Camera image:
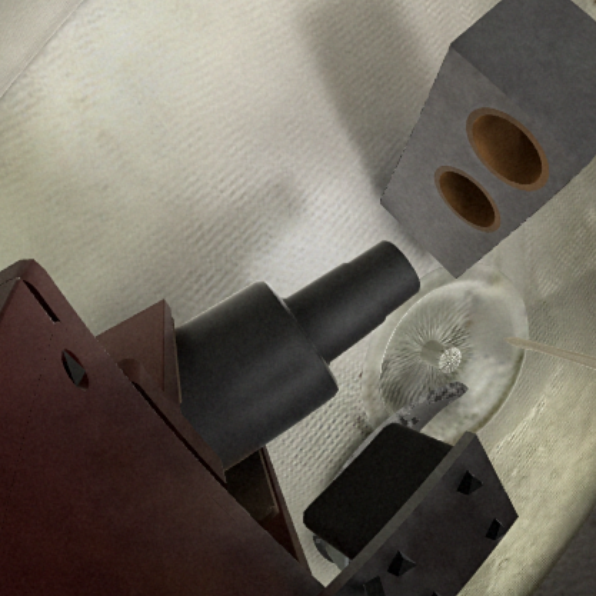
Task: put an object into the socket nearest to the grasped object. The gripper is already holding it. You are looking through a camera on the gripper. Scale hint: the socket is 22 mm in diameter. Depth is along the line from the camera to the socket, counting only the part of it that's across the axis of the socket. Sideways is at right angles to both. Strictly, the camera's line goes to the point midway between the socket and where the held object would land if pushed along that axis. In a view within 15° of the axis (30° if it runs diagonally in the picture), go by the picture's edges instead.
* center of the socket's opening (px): (466, 199)
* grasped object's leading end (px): (402, 264)
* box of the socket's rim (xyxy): [439, 171, 494, 227]
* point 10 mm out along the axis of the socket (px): (445, 221)
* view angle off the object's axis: 76°
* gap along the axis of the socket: 31.7 mm
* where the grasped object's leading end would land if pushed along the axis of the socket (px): (476, 190)

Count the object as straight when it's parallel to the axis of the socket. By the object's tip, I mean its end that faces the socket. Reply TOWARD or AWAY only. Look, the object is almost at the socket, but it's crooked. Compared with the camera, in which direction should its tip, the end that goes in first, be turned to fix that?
AWAY

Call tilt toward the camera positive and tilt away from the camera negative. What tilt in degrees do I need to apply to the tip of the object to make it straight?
-4°

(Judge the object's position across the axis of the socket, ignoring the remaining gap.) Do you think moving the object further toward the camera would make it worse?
Yes

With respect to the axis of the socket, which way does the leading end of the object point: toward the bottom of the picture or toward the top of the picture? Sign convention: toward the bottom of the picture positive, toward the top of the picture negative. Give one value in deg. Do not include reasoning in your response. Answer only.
8

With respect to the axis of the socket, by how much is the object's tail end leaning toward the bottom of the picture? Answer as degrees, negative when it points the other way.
-8
